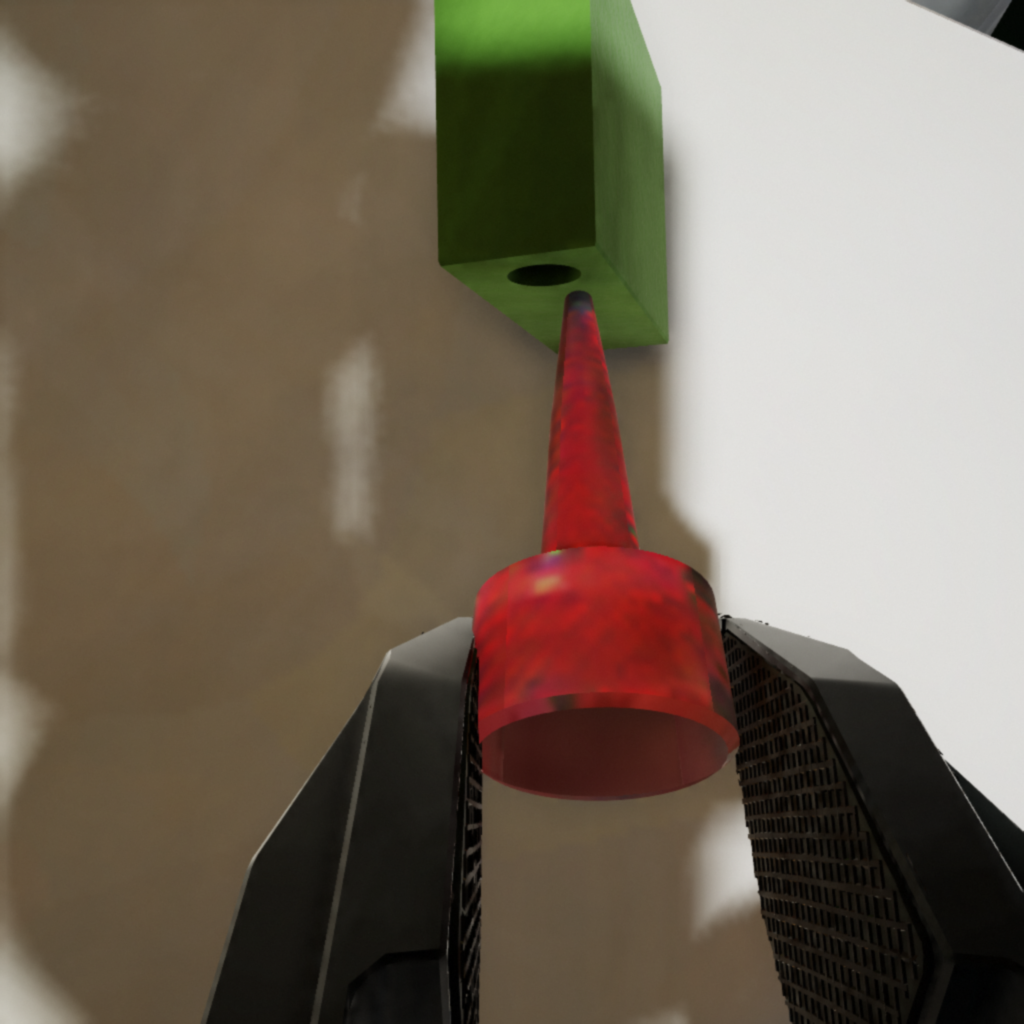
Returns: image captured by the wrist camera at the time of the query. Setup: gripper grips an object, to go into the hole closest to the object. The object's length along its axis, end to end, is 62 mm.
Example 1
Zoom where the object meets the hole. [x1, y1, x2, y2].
[420, 220, 730, 530]
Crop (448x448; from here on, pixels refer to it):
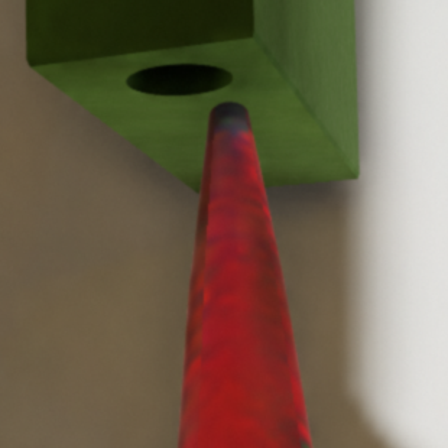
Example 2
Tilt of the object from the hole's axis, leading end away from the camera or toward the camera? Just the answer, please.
away
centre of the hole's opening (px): [179, 80]
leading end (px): [228, 115]
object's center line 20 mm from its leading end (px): [237, 288]
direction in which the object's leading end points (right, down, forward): [0.00, -0.84, 0.54]
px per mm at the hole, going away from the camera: 3.4
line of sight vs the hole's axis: 73°
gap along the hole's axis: 2.8 mm
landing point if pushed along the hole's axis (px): [227, 84]
